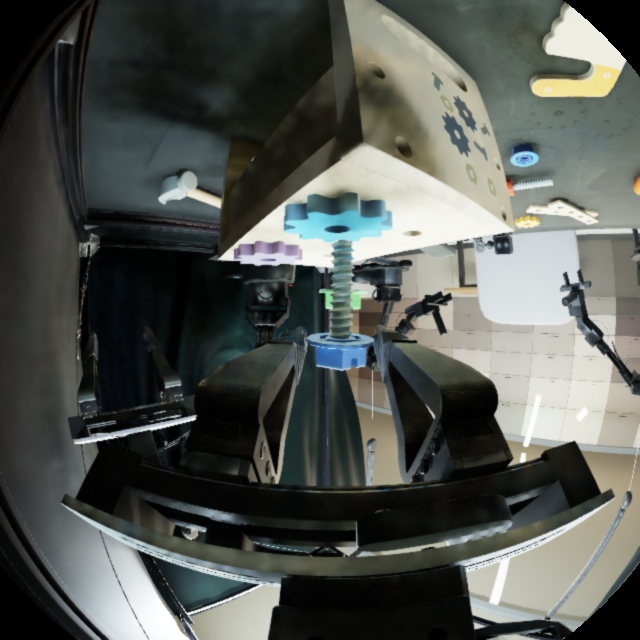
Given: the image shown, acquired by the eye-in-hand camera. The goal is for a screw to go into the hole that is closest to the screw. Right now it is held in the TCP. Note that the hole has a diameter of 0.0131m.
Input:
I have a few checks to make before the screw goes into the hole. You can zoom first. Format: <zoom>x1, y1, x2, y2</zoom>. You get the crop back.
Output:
<zoom>290, 210, 420, 340</zoom>
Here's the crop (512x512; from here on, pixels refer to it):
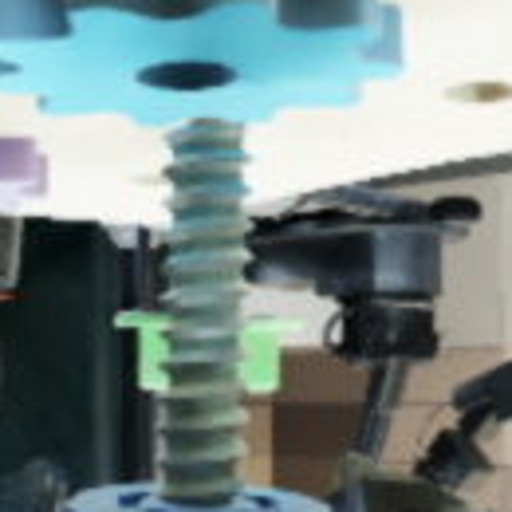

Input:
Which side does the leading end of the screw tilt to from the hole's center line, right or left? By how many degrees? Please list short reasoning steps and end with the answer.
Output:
Leading end at (204, 129)
30 mm back along its center line: (199, 370)
If it were straight, that would be at (208, 371)
The difference has a component of 9.1 px left
At about 8.13 px/mm, that's 9.1 / 8.13 = 1.1 mm
Its rear end leans asin(1.1 / 30) = 2° that way, so its leading end points right
Answer: 2° right

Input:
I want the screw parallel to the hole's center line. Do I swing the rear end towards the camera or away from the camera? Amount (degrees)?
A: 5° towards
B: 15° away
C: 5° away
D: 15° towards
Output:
A

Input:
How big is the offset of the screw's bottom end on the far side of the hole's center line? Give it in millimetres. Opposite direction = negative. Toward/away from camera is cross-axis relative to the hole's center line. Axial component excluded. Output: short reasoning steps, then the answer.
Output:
Leading end at (204, 129), hole at (187, 77)
Gap along the axis ≈ 6.9 mm
Pushed straight in, it lands at (203, 76)
Its miss has a component of 0.1 px towards the camera
Scale that way ≈ 2.26 px/mm
Offset = 0.1 / 2.26 = 0.0 mm
Answer: 0.0

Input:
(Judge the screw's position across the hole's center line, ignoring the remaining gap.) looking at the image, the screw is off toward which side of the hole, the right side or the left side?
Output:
the right side
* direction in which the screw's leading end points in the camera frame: [0.02, -0.99, -0.12]
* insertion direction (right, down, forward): [-0.01, -1.00, -0.03]
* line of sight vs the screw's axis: 81°
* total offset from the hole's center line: 2.0 mm
